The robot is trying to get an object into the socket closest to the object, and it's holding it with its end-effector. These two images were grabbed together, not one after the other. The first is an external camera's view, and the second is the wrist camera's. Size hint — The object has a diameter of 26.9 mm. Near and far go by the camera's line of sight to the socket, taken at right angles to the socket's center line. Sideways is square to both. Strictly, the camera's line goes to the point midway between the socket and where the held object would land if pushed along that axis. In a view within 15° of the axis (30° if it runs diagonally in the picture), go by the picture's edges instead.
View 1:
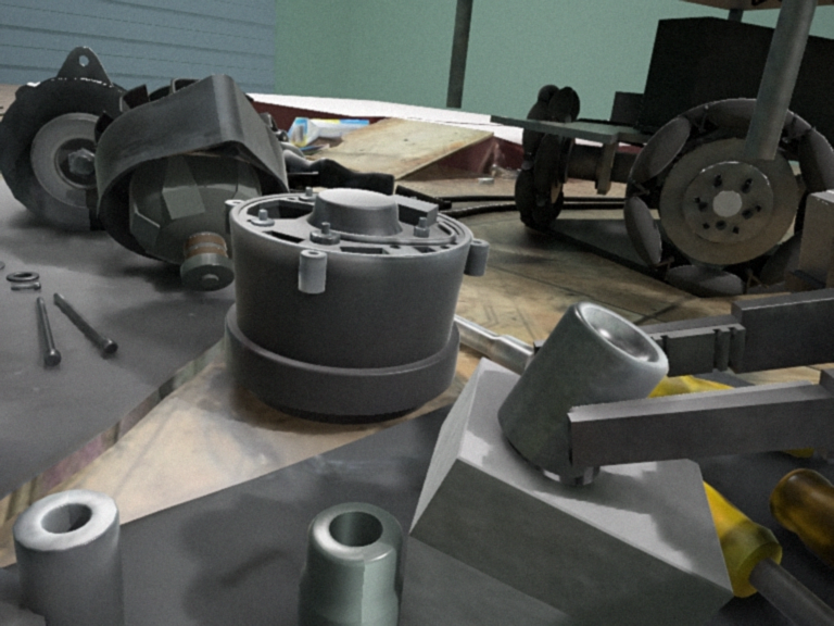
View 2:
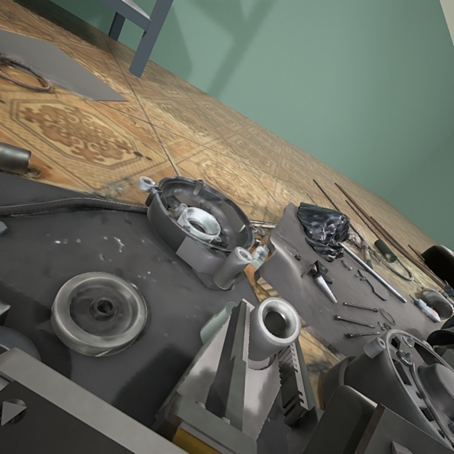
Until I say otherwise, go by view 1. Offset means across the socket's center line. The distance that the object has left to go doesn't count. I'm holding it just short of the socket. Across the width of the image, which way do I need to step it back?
To the right.

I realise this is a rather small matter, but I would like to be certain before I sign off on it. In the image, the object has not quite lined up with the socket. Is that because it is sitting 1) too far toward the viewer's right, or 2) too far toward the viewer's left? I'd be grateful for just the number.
2

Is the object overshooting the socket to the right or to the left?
left

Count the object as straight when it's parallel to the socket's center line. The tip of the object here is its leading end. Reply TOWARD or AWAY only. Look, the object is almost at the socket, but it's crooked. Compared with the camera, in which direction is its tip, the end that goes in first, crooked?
TOWARD

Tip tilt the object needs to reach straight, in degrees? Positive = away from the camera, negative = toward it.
+5°

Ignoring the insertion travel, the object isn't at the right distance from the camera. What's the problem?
It's too close to the camera.

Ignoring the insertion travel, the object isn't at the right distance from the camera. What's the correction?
Move it farther from the camera.
